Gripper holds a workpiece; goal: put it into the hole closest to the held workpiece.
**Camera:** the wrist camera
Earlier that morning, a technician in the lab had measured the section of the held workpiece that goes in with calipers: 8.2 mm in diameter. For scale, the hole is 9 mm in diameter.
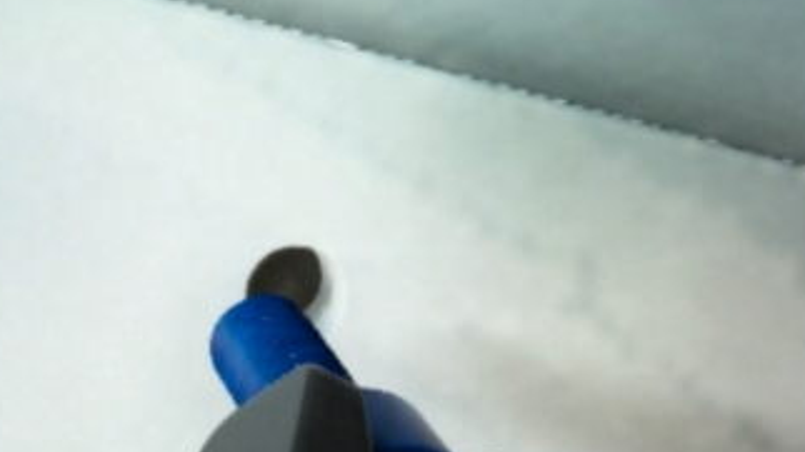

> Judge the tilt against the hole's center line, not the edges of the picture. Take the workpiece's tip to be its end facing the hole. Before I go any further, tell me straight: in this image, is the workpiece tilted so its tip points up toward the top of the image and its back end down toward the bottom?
Yes
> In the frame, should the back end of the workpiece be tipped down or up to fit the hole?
up
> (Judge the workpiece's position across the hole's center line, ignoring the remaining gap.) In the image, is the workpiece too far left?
Yes
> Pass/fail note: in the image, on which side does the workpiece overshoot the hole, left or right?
Left
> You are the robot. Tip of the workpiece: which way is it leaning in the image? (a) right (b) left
b
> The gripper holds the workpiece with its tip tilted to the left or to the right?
The tip is tilted to the left.
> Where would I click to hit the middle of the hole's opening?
(296, 295)
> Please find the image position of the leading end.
(257, 338)
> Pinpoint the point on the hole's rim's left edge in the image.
(246, 296)
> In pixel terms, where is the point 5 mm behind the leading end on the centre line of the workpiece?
(276, 366)
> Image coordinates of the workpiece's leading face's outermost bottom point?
(253, 385)
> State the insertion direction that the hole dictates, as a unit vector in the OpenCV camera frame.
[-0.10, -0.18, 0.98]
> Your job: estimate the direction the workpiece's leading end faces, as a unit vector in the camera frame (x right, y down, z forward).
[-0.27, -0.44, 0.86]
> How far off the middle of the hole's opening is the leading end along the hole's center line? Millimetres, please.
Unclear when looking along the axis: roughly 17 to 32 mm. A side view would help.
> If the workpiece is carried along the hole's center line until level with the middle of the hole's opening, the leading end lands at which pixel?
(232, 301)
